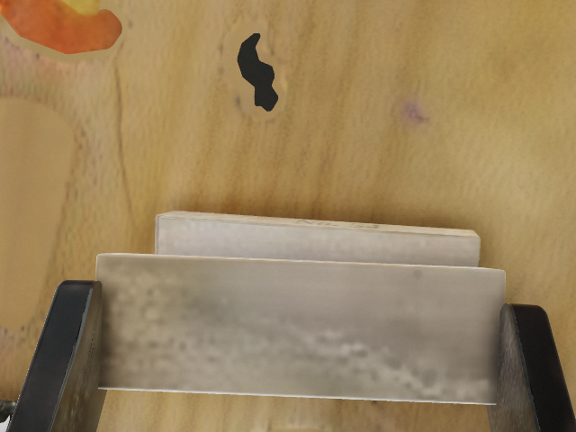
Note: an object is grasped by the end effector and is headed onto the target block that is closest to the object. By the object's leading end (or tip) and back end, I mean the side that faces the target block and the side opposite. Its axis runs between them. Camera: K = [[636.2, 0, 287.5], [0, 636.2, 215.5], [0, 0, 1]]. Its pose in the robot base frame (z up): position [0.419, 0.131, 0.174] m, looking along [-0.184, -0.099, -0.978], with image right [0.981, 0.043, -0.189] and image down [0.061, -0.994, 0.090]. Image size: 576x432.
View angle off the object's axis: 7 degrees
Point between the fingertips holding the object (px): (300,280)
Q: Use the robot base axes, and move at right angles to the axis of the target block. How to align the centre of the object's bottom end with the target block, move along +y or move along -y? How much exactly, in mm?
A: +y, 5 mm
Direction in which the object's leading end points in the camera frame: [0.00, 0.05, 1.00]
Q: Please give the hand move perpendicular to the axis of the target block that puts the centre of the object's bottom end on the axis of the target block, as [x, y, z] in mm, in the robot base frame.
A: [-0.5, 5.2, 0.0]
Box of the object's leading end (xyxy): [110, 252, 482, 388]
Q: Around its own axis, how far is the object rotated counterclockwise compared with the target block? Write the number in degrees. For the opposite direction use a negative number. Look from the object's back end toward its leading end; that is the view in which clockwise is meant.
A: 1
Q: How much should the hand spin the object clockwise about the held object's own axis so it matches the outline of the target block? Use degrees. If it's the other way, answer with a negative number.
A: 1
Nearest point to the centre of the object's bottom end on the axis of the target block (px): (295,295)
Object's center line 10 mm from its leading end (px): (298,326)
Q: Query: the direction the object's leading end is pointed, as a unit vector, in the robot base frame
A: [-0.18, -0.14, -0.97]
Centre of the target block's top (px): (309,278)
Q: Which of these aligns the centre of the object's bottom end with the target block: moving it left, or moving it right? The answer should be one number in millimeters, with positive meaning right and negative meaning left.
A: 0
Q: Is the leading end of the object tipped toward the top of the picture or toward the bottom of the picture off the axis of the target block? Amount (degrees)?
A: Down, 8 degrees
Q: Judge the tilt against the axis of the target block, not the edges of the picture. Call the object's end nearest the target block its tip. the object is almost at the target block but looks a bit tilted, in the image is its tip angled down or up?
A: its tip is angled down.
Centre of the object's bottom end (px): (297,320)
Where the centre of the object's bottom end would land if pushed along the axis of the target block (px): (310,300)
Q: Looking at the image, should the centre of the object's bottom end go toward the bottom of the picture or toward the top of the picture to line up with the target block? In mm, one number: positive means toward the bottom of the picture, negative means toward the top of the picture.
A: -5
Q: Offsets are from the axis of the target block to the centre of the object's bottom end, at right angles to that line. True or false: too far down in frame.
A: True
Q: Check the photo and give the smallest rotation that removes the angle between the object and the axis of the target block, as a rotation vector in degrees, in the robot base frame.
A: [8, -11, 0]
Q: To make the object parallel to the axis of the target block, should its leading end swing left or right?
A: Right
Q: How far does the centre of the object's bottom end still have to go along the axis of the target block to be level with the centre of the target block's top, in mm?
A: Hard to tell from nearly end-on: probably 12 to 27 mm. A look from the side would settle it.
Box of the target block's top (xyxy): [154, 214, 482, 348]
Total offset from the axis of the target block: 5 mm
